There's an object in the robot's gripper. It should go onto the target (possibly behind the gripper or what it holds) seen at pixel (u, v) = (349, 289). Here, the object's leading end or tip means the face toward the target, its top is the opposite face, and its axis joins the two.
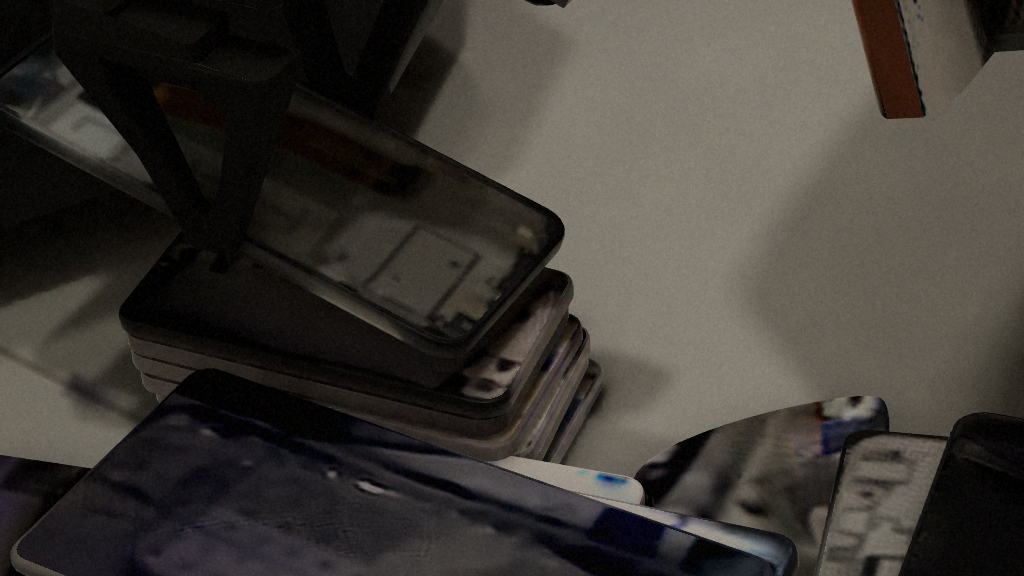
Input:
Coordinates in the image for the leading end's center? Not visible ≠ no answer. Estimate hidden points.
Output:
(271, 173)
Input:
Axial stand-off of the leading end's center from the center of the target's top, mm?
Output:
36 mm
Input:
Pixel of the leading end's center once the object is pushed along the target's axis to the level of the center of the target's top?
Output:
(285, 278)
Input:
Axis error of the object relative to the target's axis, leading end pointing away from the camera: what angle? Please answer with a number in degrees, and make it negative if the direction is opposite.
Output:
10
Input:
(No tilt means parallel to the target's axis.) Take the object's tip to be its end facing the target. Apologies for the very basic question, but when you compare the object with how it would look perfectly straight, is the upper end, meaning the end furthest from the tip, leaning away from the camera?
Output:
No
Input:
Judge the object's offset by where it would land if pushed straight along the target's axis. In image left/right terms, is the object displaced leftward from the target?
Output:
Yes
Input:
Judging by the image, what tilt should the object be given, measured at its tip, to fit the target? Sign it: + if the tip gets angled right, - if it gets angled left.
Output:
16°
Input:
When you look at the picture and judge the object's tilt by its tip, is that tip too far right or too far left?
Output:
The tip is too far left.
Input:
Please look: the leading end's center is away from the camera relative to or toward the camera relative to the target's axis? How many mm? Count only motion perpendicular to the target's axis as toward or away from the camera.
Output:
Away, 10 mm
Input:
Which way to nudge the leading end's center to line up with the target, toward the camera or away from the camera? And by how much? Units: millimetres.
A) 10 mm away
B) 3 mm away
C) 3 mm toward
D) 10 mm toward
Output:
D
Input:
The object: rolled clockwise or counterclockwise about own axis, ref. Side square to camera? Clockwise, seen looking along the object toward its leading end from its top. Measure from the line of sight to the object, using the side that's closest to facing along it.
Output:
Clockwise
